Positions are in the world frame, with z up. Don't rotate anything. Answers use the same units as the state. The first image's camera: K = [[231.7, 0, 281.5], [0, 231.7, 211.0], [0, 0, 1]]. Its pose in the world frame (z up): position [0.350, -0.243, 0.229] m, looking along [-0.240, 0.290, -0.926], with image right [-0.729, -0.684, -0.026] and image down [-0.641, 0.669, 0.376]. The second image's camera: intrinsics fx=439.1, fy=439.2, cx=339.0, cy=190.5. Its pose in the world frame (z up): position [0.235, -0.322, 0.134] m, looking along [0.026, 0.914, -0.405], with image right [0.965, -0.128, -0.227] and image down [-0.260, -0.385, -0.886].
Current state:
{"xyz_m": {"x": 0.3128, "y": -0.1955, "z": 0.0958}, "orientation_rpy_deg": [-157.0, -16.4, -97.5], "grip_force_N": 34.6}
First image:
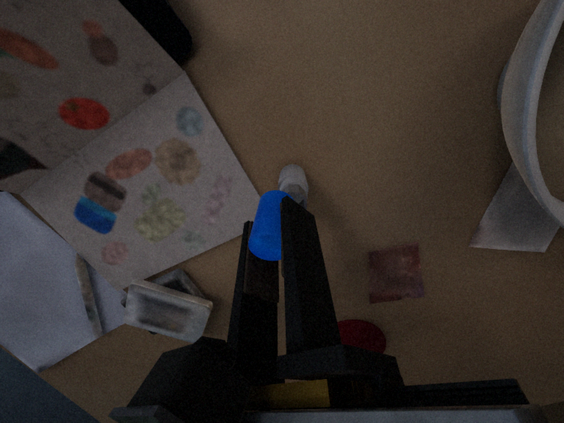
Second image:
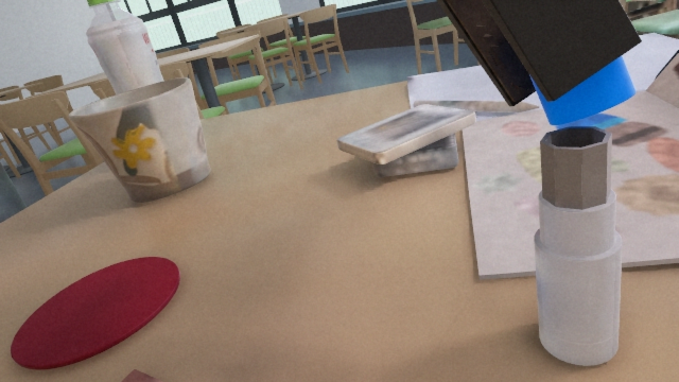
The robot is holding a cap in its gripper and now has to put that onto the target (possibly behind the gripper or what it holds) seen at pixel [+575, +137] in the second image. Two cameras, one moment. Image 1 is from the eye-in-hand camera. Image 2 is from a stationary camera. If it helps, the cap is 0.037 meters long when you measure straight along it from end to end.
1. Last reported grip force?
34.6 N
